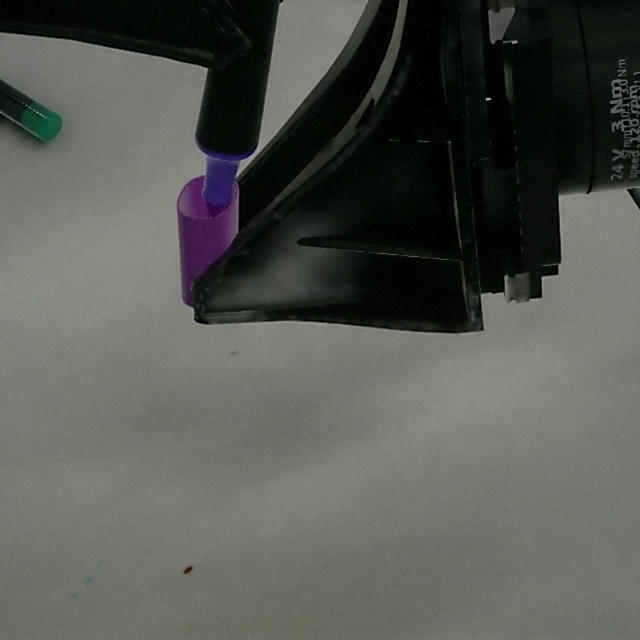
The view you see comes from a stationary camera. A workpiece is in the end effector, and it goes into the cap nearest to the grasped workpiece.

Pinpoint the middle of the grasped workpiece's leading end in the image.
[213, 218]
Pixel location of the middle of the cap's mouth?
[207, 196]
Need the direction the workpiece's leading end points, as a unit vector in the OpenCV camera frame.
[-0.18, 0.82, 0.55]
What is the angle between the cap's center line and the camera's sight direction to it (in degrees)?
62 degrees
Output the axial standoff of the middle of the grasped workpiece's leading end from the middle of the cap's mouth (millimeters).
2.3 mm
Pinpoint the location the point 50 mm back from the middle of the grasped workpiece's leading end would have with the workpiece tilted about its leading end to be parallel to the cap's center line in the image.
[208, 47]
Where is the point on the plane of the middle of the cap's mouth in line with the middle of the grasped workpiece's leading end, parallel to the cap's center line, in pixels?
[213, 225]
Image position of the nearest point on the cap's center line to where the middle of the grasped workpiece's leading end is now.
[207, 188]
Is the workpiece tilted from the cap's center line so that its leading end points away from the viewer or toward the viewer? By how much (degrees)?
away, 3 degrees
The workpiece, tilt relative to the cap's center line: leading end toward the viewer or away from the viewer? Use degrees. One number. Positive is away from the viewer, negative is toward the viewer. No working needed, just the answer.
3
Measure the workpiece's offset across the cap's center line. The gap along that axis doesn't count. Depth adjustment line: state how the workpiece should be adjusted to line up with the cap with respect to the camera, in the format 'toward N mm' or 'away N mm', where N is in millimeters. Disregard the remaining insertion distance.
away 17.3 mm
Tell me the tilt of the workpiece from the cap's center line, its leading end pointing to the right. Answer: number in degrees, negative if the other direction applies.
-10
